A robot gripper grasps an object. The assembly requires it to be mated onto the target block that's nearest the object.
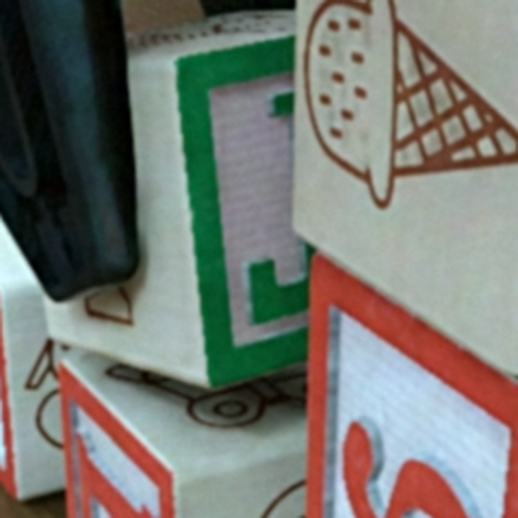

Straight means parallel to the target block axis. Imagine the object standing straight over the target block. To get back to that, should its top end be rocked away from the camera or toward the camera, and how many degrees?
Toward the camera, 10 degrees.

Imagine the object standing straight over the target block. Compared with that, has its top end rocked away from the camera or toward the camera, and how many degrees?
Away from the camera, 10 degrees.

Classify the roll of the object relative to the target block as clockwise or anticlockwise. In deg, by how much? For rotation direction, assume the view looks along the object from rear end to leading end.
9° anticlockwise

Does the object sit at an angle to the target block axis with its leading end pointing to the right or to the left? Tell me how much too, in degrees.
5° right

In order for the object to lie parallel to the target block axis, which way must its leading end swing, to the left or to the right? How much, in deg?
5° left
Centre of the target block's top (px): [240, 377]

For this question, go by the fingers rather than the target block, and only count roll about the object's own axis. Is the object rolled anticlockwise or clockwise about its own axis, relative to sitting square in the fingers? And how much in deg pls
6° anticlockwise
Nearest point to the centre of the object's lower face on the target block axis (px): [240, 330]
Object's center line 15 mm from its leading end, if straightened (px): [242, 192]
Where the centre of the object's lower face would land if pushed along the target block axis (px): [242, 380]
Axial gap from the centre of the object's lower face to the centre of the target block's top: 5 mm
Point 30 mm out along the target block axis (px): [239, 90]
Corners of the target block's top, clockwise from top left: [53, 354], [297, 298], [442, 401], [170, 472]
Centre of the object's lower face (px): [242, 333]
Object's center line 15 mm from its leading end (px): [228, 186]
